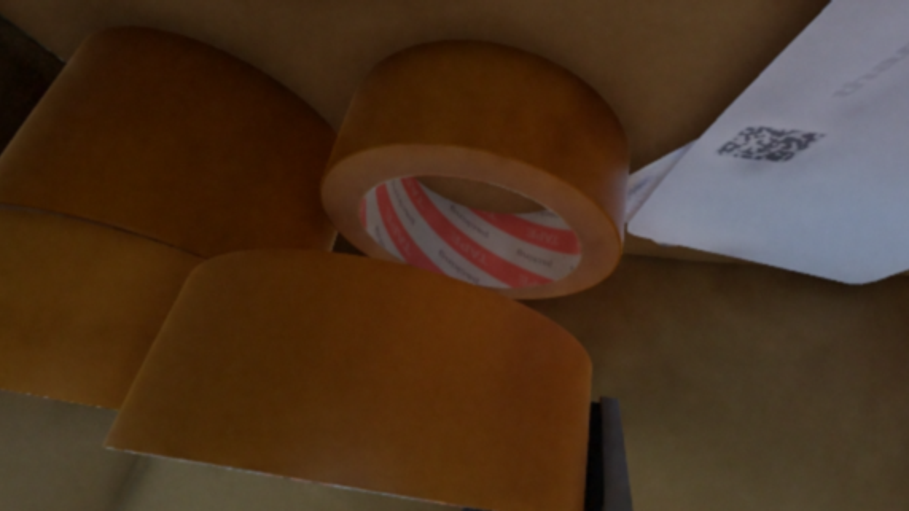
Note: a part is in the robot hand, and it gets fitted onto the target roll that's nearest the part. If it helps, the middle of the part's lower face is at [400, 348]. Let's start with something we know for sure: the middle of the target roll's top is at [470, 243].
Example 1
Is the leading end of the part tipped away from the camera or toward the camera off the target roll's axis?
away
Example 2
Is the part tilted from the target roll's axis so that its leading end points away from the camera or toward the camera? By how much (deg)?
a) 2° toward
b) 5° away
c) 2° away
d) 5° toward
b
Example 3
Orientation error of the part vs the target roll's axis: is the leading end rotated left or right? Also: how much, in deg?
left, 1°
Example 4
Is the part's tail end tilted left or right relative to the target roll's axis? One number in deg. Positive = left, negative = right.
-1
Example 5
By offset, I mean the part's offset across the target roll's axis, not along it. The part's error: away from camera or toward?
Toward the camera.
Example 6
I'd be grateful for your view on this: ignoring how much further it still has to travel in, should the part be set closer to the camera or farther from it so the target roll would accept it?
farther
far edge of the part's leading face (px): [397, 388]
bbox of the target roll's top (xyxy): [319, 142, 621, 299]
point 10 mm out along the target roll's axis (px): [464, 269]
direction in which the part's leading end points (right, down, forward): [0.15, -0.88, 0.44]
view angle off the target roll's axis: 64°
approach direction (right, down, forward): [0.17, -0.91, 0.37]
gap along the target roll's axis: 0.0438 m
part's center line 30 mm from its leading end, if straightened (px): [369, 466]
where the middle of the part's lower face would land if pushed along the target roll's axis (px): [436, 210]
